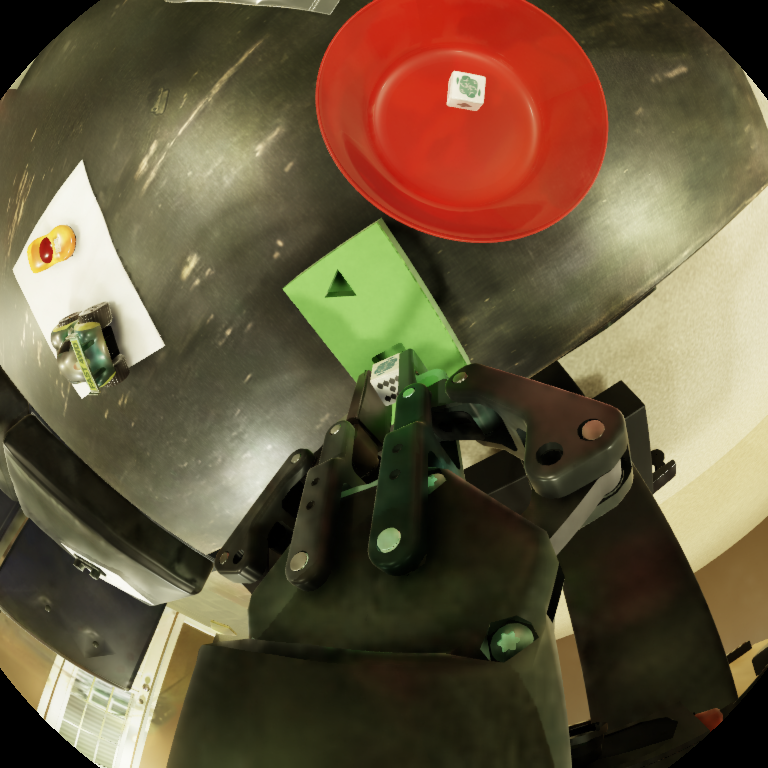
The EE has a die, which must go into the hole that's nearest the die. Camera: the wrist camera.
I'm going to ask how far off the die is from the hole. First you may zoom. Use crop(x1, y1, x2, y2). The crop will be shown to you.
crop(360, 300, 460, 400)
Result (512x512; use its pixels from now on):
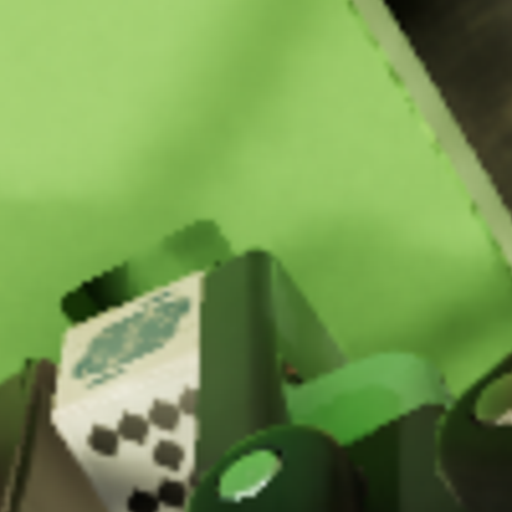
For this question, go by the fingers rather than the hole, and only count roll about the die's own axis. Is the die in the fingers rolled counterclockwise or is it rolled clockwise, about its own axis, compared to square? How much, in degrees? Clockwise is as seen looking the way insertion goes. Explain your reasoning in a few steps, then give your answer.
Across its leading end, its midline runs from (99, 392) to (249, 328)
Square in the fingers, that would run from (103, 398) to (246, 322)
So it's rolled about 5° clockwise
=> Clockwise, 5°
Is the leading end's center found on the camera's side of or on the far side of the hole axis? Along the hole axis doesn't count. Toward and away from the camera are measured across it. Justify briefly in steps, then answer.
Leading end at (173, 361), hole at (178, 327)
Gap along the axis ≈ 11.5 mm
Pushed straight in, it lands at (176, 304)
Its miss has a component of 23.1 px towards the camera
Scale that way ≈ 8.68 px/mm
Offset = 23.1 / 8.68 = 2.7 mm
=> Camera's side
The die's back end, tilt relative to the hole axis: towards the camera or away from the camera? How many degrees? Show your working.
Leading end at (173, 361)
10 mm back along its center line: (171, 417)
If it were straight, that would be at (170, 416)
The difference has a component of 0.9 px away from the camera
At about 9.45 px/mm, that's 0.9 / 9.45 = 0.1 mm
Its back end leans asin(0.1 / 10) = 1° that way, so its leading end points towards the camera
=> Away, 1°
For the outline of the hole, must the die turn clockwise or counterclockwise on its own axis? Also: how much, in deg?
Counterclockwise, 6°
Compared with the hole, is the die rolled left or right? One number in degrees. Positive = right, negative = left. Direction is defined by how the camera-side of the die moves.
+6
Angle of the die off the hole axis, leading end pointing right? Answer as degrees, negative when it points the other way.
0
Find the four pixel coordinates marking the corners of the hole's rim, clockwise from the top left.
(52, 301), (208, 214), (302, 353), (150, 432)
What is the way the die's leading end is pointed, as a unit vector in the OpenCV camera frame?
[0.05, -0.54, 0.84]
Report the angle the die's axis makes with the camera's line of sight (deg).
30°
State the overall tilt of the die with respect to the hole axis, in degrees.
1°
